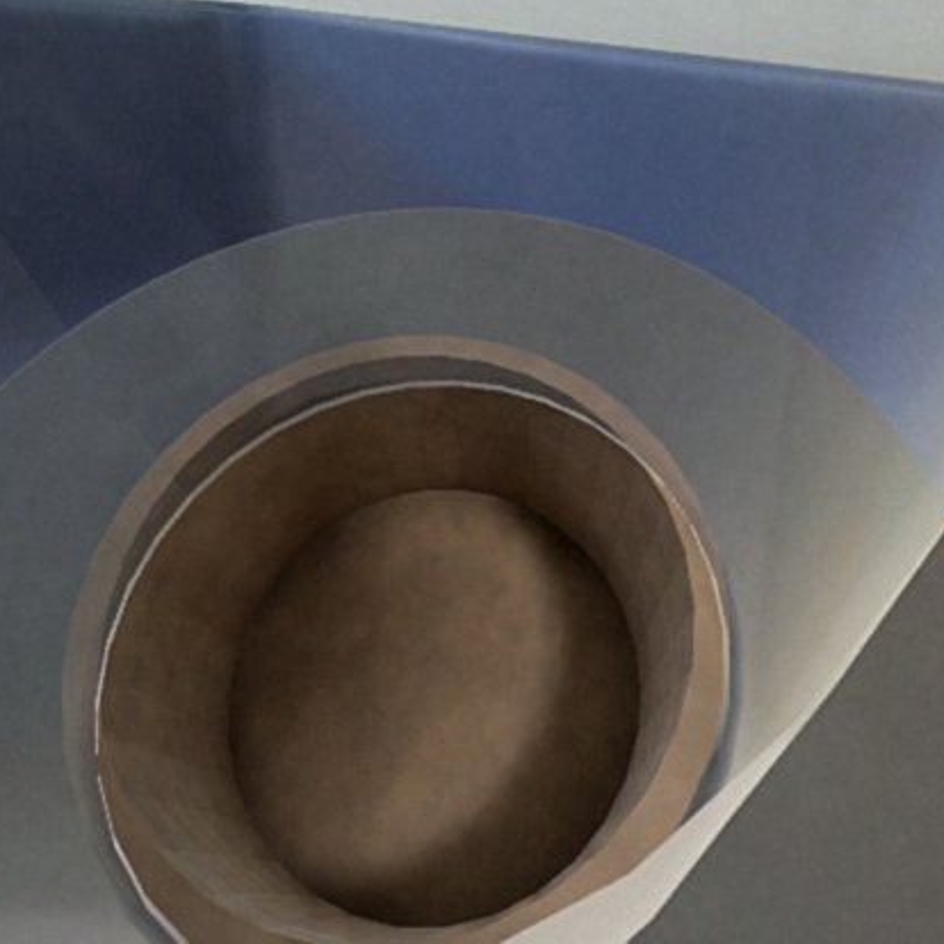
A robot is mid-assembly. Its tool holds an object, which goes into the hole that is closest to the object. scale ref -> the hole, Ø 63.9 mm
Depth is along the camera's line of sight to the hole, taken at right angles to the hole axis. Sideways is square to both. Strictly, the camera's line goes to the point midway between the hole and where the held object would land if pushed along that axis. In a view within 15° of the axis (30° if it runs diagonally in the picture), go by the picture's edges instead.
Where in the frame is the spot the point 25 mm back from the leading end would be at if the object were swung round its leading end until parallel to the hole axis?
(372, 500)

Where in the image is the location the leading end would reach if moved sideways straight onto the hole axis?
(394, 562)

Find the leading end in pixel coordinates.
(414, 615)

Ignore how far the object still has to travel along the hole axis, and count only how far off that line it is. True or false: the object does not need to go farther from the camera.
False

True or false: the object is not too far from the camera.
True

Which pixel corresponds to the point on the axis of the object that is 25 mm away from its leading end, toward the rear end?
(363, 476)

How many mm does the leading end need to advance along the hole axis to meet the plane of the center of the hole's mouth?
5.0 mm

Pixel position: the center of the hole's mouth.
(401, 580)

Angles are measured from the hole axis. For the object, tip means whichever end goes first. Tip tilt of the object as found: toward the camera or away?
As found, the tip is tilted 5° toward the camera.

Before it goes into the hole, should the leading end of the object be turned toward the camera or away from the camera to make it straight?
away

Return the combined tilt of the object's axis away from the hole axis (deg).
5
